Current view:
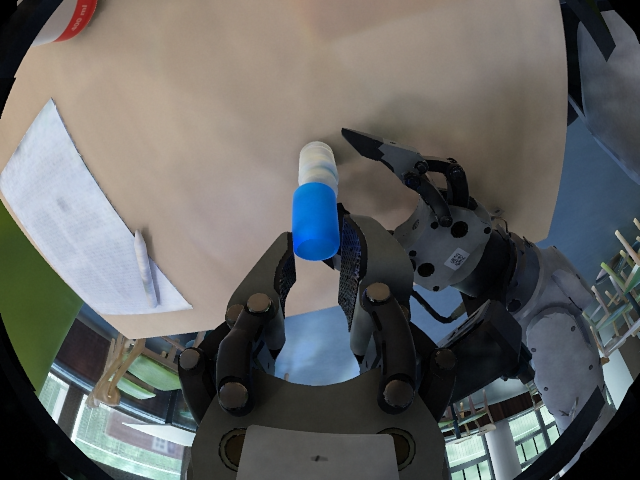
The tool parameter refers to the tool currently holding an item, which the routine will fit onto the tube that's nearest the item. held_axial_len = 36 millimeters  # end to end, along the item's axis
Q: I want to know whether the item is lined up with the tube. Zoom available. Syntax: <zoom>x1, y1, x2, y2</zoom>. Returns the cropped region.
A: <zoom>240, 160, 380, 300</zoom>
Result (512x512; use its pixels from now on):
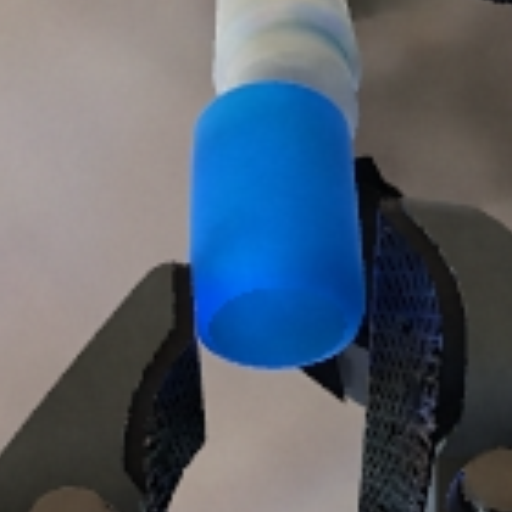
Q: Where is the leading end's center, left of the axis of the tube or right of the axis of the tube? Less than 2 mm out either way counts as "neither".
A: left
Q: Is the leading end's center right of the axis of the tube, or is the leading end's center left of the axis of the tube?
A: left
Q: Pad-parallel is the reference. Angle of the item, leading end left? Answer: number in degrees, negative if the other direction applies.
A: +1
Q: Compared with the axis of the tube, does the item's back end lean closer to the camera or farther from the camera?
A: farther
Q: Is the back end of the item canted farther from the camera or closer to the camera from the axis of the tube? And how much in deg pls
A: 14 degrees farther
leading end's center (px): (271, 139)
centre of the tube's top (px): (291, 120)
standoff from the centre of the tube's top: 5.2 mm
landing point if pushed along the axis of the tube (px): (270, 123)
